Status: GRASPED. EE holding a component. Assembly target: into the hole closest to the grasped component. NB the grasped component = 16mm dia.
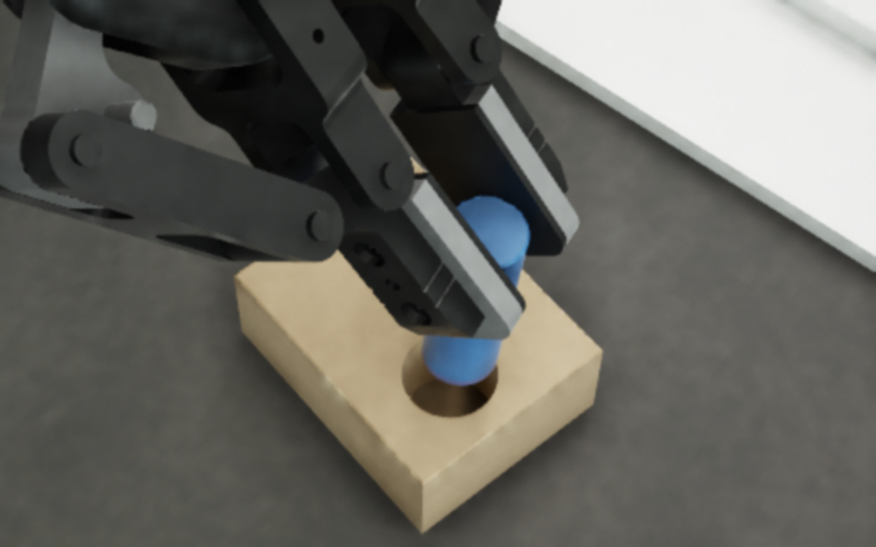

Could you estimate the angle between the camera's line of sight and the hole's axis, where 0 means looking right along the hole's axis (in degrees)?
28.2°
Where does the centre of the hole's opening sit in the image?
(449, 374)
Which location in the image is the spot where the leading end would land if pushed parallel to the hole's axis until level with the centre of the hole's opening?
(459, 358)
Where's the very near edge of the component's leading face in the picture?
(457, 386)
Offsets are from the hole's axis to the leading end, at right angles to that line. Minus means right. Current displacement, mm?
-2 mm
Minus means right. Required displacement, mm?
2 mm
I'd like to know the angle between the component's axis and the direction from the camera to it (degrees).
27.4°
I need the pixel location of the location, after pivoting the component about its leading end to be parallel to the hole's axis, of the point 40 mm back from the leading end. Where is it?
(464, 250)
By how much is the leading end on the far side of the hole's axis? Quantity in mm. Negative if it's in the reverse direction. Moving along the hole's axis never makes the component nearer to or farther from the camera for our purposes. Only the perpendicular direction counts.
+4
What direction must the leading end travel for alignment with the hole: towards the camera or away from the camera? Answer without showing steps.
towards
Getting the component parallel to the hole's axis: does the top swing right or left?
left
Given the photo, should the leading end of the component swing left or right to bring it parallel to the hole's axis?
right
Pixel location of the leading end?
(459, 352)
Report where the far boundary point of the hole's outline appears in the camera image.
(451, 331)
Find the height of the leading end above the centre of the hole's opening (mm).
3 mm
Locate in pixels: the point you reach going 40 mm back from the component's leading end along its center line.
(480, 257)
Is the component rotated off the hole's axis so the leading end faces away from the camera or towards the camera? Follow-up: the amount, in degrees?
away, 1.8°
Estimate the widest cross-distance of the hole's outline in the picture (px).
97 px
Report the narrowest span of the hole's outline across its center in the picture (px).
85 px
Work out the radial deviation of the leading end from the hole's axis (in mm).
4 mm
